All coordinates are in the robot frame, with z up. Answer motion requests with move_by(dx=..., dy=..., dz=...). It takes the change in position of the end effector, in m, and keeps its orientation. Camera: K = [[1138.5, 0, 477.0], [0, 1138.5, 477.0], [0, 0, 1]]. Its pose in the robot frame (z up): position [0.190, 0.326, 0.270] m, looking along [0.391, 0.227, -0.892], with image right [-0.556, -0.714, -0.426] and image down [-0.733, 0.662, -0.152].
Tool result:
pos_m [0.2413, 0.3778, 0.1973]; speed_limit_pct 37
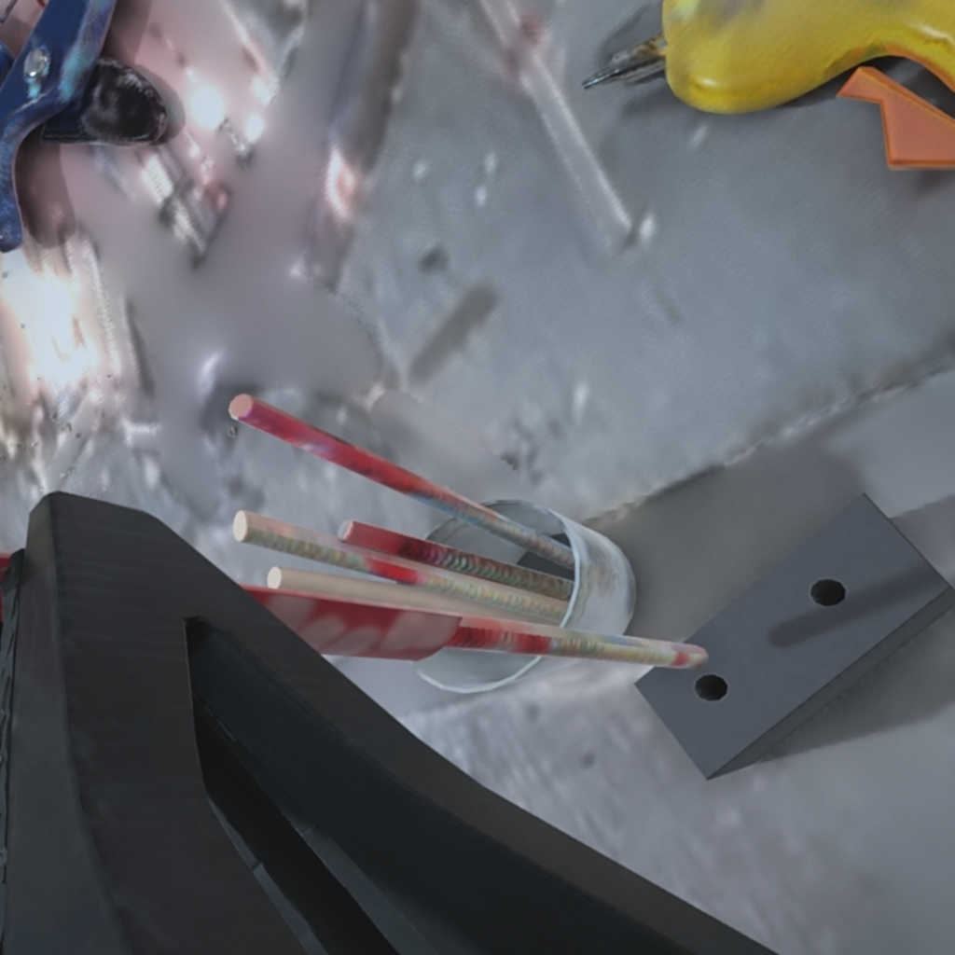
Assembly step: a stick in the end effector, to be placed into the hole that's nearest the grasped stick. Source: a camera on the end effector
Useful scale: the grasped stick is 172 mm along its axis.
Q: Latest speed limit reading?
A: 37%
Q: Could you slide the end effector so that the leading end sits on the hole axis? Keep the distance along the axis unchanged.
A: move_by(dx=-0.0041, dy=0.0040, dz=0.0000)
